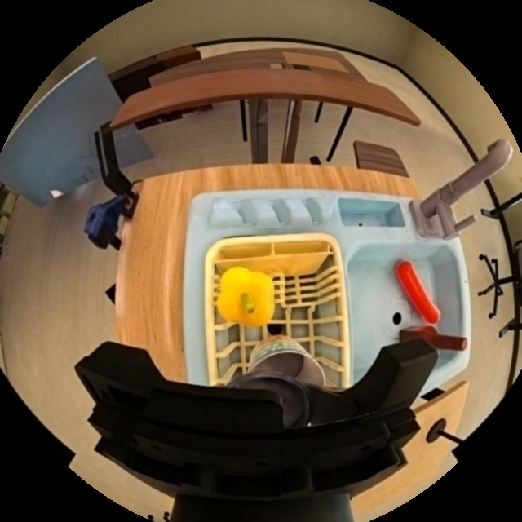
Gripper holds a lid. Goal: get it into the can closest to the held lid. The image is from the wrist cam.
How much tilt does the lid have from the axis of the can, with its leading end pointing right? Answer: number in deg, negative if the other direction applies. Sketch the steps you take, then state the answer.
Leading end at (264, 404)
10 mm back along its center line: (264, 412)
If it were straight, that would be at (264, 411)
The difference has a component of 0.3 px left
At about 1.51 px/mm, that's 0.3 / 1.51 = 0.2 mm
Its back end leans asin(0.2 / 10) = 1° that way, so its leading end points right
Answer: 1
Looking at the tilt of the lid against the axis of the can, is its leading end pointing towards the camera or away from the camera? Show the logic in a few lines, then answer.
Leading end at (264, 404)
10 mm back along its center line: (264, 412)
If it were straight, that would be at (264, 411)
The difference has a component of 1.1 px away from the camera
At about 1.17 px/mm, that's 1.1 / 1.17 = 0.9 mm
Its back end leans asin(0.9 / 10) = 5° that way, so its leading end points towards the camera
Answer: towards
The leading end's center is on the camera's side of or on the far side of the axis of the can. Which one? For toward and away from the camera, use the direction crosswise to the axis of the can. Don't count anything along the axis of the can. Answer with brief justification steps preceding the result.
Leading end at (264, 404), can at (286, 388)
Gap along the axis ≈ 10.4 mm
Pushed straight in, it lands at (264, 398)
Its miss has a component of 6.8 px away from the camera
Scale that way ≈ 1.1 px/mm
Offset = 6.8 / 1.1 = 6.2 mm
Answer: far side
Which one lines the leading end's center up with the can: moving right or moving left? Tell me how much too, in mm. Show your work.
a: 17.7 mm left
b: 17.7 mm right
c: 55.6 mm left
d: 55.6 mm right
Leading end at (264, 404), can at (286, 388)
Gap along the axis ≈ 10.4 mm
Pushed straight in, it lands at (264, 398)
Its miss has a component of 23.5 px left
Scale that way ≈ 1.33 px/mm
Offset = 23.5 / 1.33 = 17.7 mm
Answer: b
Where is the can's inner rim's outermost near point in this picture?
(280, 352)
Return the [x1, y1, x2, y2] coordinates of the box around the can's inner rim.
[246, 352, 324, 419]
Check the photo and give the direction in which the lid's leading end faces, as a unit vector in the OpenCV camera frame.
[0.00, 0.14, 0.99]
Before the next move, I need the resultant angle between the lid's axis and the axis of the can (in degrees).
5°
